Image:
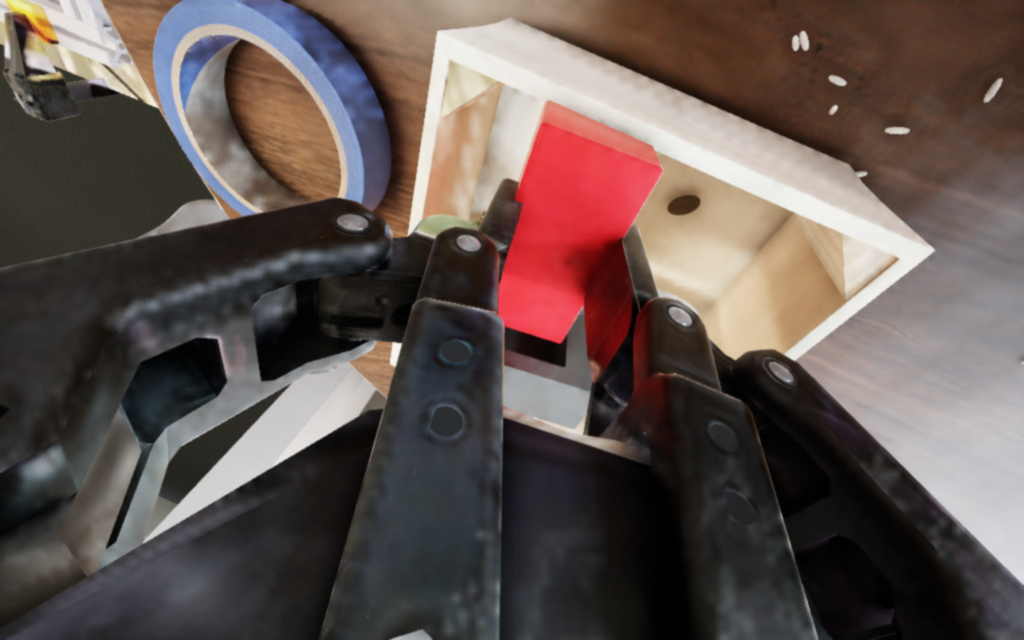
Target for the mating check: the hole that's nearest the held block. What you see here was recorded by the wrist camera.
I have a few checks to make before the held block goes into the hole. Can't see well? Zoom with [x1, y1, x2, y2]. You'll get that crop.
[370, 90, 790, 510]
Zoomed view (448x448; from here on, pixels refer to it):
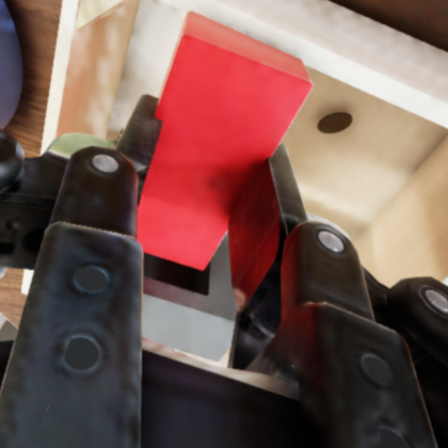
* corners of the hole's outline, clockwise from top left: [127, 203], [212, 231], [208, 296], [109, 265]
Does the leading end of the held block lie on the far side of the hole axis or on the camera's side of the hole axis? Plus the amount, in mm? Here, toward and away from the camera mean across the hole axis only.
far side, 3.8 mm
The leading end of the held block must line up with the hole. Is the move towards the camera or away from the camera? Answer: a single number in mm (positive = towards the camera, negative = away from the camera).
3.8
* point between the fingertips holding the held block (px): [200, 150]
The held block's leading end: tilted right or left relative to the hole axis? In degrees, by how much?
left, 1 deg
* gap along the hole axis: 3.8 mm
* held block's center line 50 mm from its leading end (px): [229, 78]
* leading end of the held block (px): [162, 227]
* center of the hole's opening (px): [165, 246]
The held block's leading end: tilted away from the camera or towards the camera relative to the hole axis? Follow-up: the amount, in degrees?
0 deg
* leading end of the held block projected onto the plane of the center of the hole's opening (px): [159, 235]
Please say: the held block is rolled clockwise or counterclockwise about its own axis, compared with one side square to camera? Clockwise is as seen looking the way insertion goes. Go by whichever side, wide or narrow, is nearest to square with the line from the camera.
counterclockwise
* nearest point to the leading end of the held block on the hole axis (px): [169, 238]
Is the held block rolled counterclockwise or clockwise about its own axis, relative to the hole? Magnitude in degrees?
counterclockwise, 1 deg
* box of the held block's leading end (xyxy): [111, 187, 206, 272]
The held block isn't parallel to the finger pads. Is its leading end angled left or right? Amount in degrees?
0 deg
